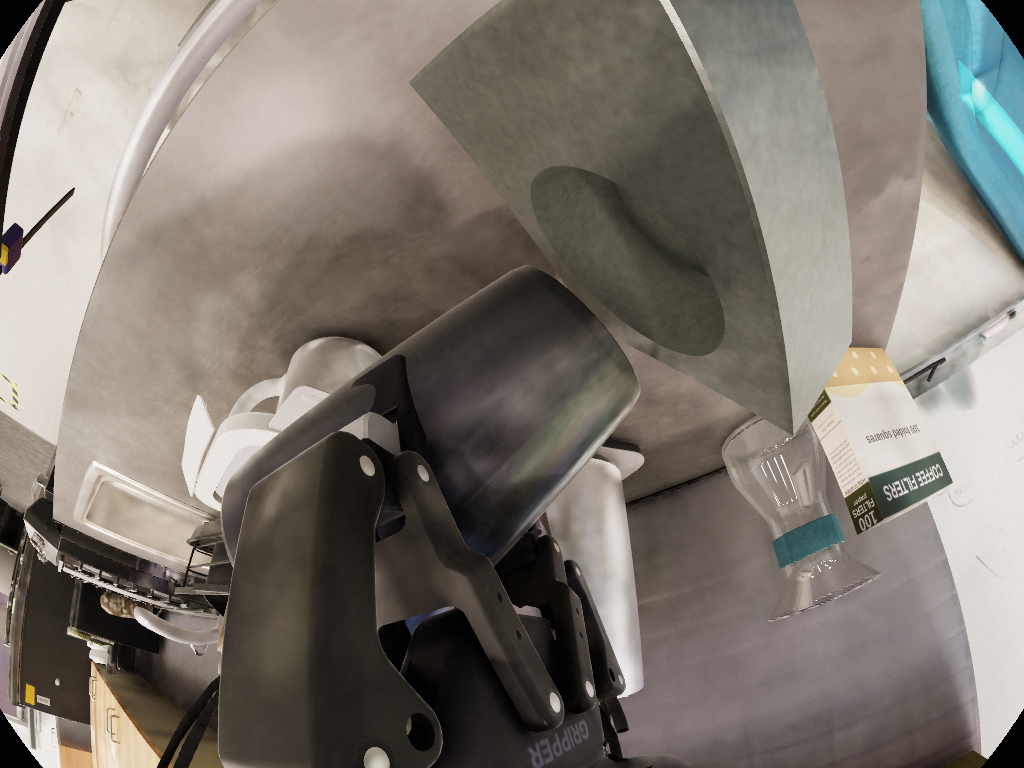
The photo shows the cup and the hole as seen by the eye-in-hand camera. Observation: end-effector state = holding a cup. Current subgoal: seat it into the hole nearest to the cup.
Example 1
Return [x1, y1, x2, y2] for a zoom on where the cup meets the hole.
[350, 60, 860, 570]
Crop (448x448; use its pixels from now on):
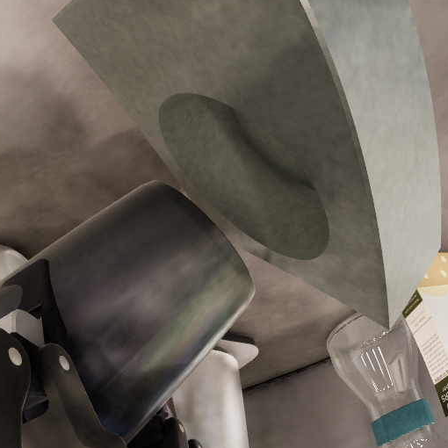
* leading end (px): [201, 239]
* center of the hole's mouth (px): [237, 183]
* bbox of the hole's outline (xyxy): [158, 93, 329, 260]
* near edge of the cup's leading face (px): [217, 224]
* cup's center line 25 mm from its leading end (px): [153, 282]
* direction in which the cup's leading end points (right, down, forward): [0.74, -0.67, 0.02]
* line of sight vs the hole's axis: 66°
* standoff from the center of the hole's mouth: 18.0 mm
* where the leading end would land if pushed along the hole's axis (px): [231, 207]
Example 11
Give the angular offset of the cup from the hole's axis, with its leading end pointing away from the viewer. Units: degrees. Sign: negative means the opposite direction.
-1
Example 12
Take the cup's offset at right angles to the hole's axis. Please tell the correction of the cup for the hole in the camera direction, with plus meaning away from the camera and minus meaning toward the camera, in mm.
-22.4 mm
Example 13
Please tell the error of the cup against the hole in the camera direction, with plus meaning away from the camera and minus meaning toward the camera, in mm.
+22.4 mm
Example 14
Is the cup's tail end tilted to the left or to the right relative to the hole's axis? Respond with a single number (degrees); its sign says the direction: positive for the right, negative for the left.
-4
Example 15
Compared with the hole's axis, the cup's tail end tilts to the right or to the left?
left
